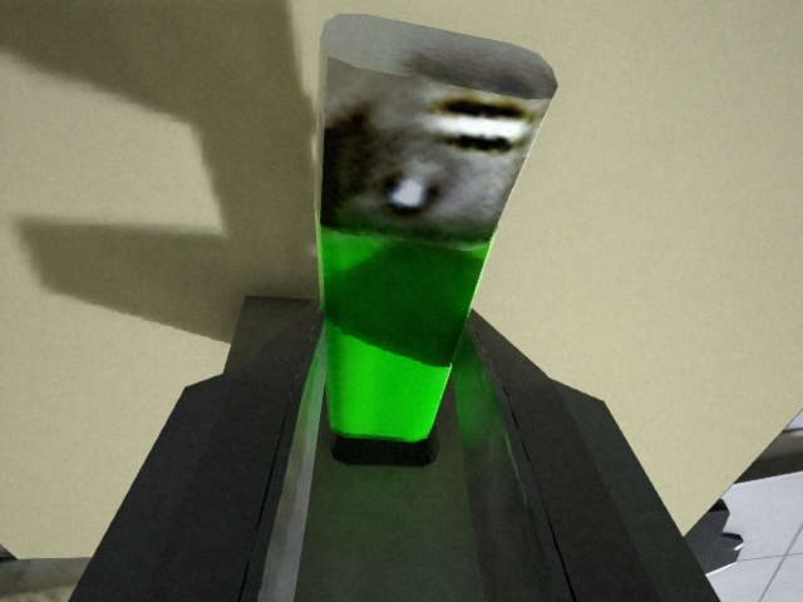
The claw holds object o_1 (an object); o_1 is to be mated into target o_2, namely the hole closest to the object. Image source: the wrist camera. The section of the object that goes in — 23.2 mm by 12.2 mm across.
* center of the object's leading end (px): (380, 414)
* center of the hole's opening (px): (384, 437)
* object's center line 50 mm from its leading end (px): (403, 260)
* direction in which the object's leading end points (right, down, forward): [-0.10, 0.63, 0.77]
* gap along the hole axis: 7.5 mm
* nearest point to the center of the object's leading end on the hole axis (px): (387, 418)
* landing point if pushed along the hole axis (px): (377, 433)

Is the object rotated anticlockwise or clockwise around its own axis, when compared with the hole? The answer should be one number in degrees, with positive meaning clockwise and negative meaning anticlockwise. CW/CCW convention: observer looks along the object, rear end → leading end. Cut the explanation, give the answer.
3.1

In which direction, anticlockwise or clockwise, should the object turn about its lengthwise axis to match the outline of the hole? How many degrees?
anticlockwise, 3.1°

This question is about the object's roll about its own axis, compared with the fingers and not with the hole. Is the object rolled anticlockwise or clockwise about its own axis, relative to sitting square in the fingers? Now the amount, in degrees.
clockwise, 1.7°

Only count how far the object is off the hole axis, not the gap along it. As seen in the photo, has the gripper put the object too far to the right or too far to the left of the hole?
It has put it too far to the left.

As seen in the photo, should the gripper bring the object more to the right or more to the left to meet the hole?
It should bring it more to the right.

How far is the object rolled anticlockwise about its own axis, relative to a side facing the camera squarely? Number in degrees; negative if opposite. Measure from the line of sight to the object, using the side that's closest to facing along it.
4.5

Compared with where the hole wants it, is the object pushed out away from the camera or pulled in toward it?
Pushed out

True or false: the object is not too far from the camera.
False

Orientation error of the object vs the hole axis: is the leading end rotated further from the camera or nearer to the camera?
further
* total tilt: 9.9°
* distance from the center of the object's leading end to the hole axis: 1.9 mm
